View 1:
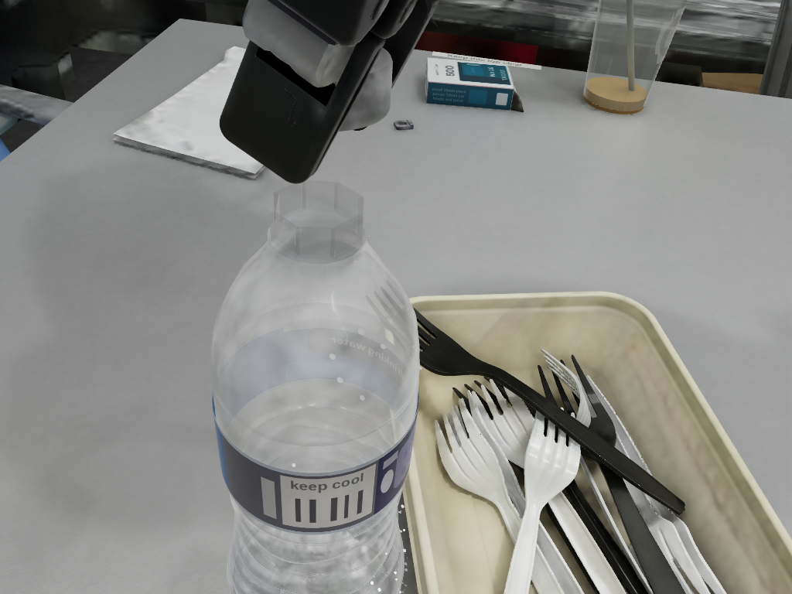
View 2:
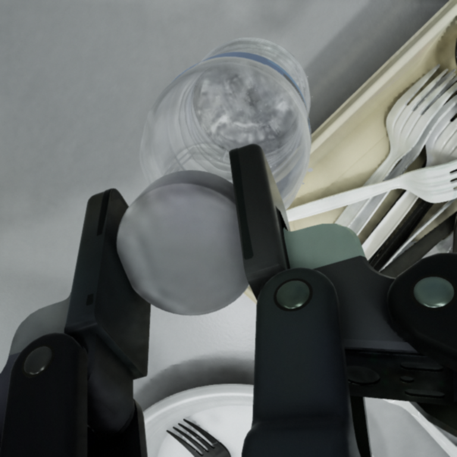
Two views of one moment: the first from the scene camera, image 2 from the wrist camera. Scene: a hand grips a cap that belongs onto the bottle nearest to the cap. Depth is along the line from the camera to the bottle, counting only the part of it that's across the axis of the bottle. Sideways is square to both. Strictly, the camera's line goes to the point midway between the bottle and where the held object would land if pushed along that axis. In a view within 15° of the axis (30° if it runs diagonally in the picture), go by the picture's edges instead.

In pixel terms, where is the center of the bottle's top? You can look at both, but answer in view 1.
(317, 204)
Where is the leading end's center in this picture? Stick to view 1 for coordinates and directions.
(324, 107)
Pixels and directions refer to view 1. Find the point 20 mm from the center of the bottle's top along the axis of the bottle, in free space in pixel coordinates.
(318, 129)
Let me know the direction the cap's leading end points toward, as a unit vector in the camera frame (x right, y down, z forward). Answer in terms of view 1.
[-0.04, 0.81, 0.59]
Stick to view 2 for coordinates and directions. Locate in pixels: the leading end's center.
(194, 233)
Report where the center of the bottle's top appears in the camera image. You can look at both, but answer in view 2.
(203, 196)
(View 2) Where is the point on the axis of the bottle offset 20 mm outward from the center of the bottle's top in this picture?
(190, 223)
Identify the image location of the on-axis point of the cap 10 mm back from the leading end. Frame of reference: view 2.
(187, 249)
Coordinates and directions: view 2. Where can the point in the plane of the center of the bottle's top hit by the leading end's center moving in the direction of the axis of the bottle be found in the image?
(210, 197)
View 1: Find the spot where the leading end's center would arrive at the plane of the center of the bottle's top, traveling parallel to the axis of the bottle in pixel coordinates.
(324, 202)
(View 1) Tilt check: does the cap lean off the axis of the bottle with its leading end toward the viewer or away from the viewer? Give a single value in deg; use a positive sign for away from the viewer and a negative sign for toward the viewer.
-3
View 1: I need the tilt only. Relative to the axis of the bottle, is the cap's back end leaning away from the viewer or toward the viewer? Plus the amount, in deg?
3 degrees away
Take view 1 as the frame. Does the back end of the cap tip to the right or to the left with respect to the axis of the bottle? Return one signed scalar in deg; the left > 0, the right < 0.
1
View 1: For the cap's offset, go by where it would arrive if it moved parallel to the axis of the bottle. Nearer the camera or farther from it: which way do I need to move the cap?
Nearer the camera.
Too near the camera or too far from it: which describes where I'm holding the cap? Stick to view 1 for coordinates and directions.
Too far from it.
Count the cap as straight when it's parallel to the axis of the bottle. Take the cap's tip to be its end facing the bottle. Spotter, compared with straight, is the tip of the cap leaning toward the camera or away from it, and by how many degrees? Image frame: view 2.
Away from the camera, 4°
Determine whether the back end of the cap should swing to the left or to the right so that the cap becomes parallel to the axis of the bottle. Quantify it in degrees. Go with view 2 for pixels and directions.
0 degrees
